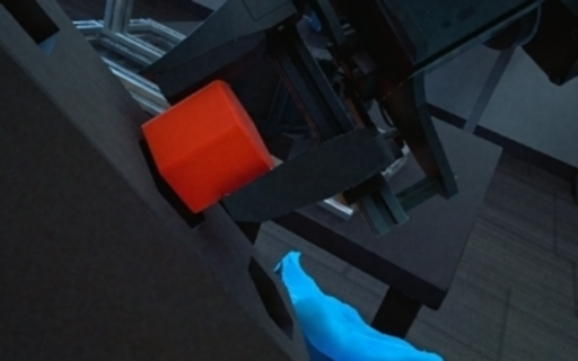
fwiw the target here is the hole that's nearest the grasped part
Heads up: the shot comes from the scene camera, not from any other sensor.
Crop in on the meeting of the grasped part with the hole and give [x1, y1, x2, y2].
[50, 30, 270, 250]
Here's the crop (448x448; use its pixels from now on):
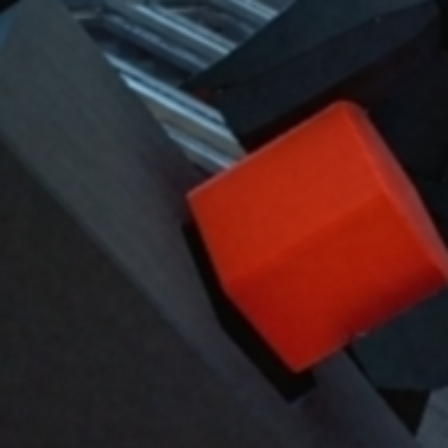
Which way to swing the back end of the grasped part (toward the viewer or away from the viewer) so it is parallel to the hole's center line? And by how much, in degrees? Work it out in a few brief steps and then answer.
If it were straight, the grasped part would be seen about 76° from end-on
It's seen about 75° from end-on
Its back end leans 76 - 75 = 1° toward the viewer, so its leading end points away from the viewer
Final answer: away, 1°
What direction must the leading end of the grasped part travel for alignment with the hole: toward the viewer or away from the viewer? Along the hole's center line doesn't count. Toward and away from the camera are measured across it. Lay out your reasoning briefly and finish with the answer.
Leading end at (254, 277), hole at (251, 308)
Gap along the axis ≈ 2.3 mm
Pushed straight in, it lands at (241, 285)
Its miss has a component of 4.0 px away from the viewer
Scale that way ≈ 1.78 px/mm
Offset = 4.0 / 1.78 = 2.2 mm
Final answer: toward
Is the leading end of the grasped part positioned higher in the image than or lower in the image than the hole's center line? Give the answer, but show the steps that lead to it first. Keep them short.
Leading end at (254, 277), hole at (251, 308)
Gap along the axis ≈ 2.3 mm
Pushed straight in, it lands at (241, 285)
Its miss has a component of 25.3 px toward the top of the picture
Scale that way ≈ 6.65 px/mm
Offset = 25.3 / 6.65 = 3.8 mm
Final answer: higher
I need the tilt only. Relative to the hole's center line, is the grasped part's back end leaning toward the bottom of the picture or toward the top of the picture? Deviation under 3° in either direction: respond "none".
none
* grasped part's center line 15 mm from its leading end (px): (337, 227)
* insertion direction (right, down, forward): [-0.86, 0.51, 0.08]
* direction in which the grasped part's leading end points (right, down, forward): [-0.86, 0.50, 0.10]
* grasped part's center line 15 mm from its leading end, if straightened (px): (337, 227)
